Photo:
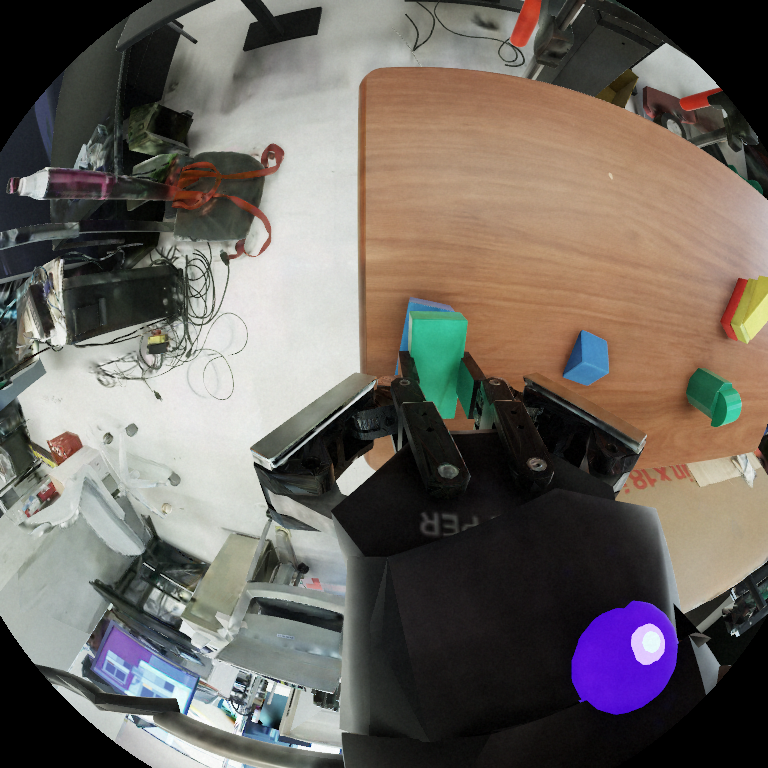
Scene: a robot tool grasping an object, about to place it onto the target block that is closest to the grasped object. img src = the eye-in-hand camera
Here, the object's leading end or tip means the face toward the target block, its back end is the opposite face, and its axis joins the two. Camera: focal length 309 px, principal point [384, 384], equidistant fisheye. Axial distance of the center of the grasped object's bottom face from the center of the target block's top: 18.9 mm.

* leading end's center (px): [431, 361]
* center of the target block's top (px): [422, 352]
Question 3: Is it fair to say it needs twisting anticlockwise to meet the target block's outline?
No
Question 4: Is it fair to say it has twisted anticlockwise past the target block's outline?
Yes
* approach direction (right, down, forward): [0.11, -0.37, 0.92]
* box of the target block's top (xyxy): [390, 301, 456, 399]
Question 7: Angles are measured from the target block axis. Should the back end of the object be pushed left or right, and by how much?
Left, 6.4°
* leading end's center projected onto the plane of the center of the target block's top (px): [430, 352]
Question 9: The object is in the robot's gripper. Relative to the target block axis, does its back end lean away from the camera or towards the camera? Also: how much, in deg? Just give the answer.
away, 9.3°
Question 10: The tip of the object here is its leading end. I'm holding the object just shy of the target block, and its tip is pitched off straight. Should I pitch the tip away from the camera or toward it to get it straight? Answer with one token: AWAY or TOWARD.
AWAY
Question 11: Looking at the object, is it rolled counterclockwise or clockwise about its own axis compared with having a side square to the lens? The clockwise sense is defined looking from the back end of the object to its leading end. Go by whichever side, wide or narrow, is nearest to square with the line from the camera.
clockwise
